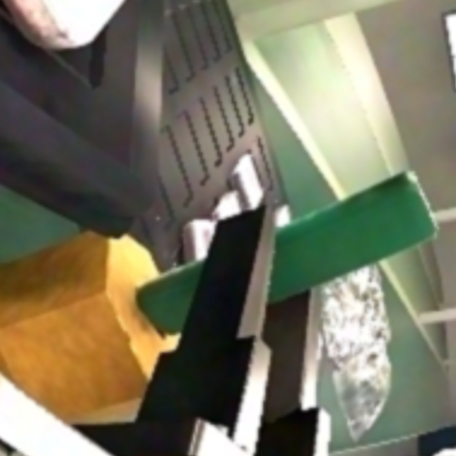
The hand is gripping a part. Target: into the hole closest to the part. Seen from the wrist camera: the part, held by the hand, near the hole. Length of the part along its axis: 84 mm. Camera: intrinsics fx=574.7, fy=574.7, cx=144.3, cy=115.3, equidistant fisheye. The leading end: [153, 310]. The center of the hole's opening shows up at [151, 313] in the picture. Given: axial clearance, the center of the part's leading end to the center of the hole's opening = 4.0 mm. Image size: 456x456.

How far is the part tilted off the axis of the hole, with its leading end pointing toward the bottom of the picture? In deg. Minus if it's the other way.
-1
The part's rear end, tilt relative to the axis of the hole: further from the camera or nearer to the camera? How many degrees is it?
Nearer, 14°
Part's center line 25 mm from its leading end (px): [226, 284]
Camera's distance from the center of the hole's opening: 18.5 cm
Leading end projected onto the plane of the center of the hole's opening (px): [141, 315]
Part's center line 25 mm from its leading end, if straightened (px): [231, 280]
